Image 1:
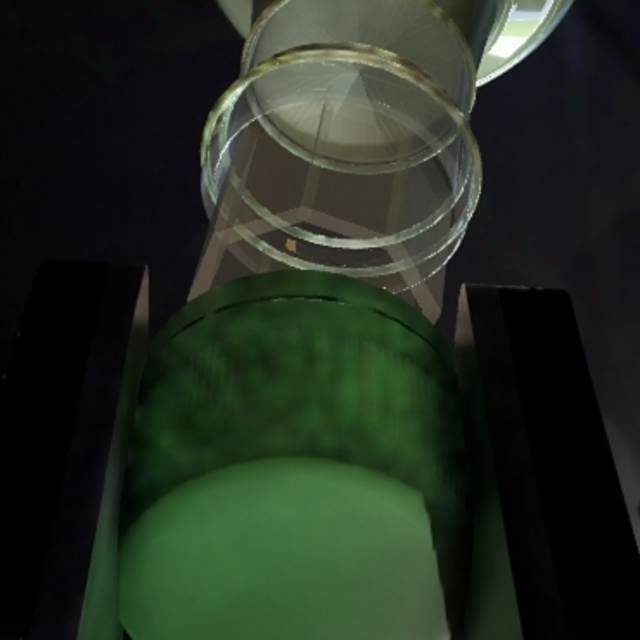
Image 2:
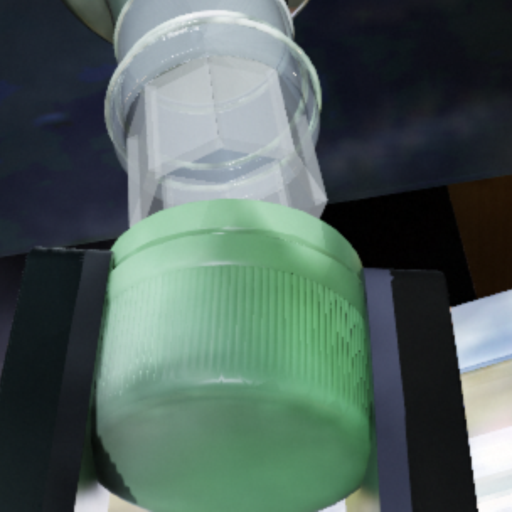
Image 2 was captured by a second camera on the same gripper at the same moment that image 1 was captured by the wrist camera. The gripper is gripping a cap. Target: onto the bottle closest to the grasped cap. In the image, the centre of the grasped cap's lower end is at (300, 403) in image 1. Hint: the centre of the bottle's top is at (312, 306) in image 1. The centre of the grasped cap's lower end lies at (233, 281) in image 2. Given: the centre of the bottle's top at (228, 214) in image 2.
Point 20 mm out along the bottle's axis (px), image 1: (273, 500)
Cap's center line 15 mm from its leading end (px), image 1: (295, 549)
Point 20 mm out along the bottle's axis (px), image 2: (250, 367)
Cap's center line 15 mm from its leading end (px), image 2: (229, 425)
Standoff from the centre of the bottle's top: 10.1 mm
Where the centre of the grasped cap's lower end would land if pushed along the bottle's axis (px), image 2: (224, 210)
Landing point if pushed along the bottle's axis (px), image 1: (317, 312)
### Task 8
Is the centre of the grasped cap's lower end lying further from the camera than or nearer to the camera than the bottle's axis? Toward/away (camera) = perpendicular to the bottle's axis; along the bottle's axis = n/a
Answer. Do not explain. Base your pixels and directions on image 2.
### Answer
Nearer
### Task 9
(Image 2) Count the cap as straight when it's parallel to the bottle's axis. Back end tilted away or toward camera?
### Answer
away
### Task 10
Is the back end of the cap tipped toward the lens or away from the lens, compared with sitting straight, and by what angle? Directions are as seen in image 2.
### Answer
Away from the lens, 7°
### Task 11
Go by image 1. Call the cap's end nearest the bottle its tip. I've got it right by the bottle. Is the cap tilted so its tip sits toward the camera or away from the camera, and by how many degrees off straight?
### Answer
Tip away from the camera, 8°
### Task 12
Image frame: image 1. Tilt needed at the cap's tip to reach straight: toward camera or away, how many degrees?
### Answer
Toward, 8°
